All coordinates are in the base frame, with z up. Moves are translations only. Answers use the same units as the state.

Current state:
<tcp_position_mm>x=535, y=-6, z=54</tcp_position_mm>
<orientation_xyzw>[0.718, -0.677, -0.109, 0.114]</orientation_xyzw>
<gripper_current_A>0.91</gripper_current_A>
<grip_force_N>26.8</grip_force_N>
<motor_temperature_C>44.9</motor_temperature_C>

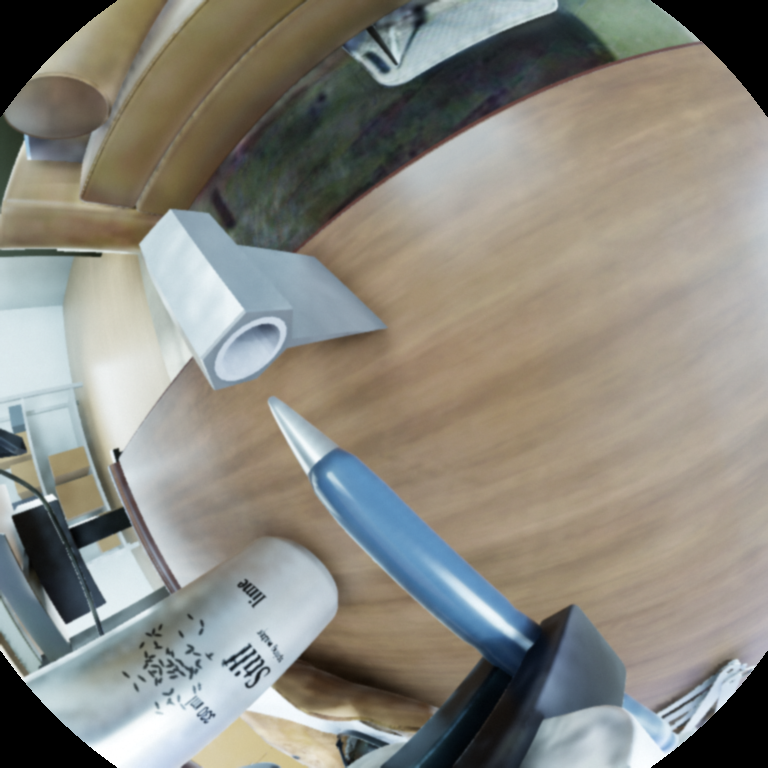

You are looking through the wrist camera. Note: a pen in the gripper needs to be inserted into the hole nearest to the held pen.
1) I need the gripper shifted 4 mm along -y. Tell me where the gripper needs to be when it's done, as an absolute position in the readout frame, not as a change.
x=535, y=-10, z=54
